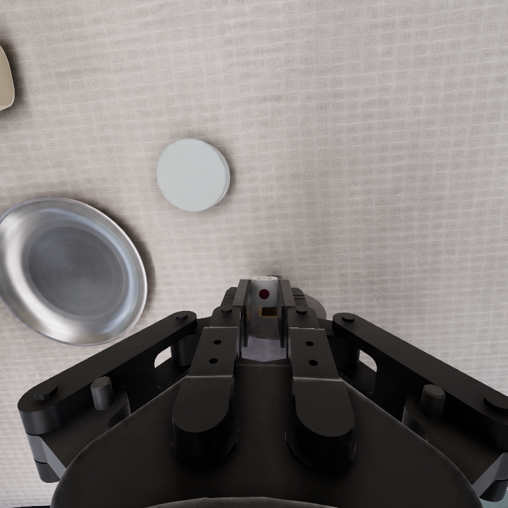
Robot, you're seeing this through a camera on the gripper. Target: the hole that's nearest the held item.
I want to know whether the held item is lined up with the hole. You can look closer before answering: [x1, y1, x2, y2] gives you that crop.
[210, 260, 310, 360]
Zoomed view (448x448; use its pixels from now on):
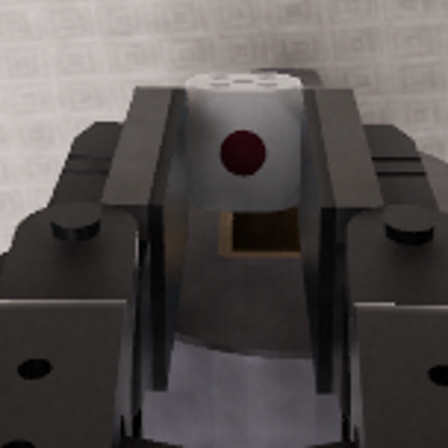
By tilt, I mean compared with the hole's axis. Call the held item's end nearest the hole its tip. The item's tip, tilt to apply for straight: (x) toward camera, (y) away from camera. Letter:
y
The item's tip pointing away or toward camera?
toward
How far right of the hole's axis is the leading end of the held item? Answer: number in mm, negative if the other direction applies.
-6.9
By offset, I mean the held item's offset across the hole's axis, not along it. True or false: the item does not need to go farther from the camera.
False
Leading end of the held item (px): (243, 197)
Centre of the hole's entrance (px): (291, 220)
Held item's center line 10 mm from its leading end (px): (243, 127)
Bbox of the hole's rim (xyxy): [227, 192, 360, 253]
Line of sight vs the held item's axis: 74.4°
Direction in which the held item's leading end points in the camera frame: [0.01, 1.00, 0.08]
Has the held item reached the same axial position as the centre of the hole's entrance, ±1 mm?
No
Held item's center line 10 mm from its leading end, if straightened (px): (242, 131)
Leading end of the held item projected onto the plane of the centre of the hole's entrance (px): (244, 249)
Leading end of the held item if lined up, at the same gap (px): (291, 170)
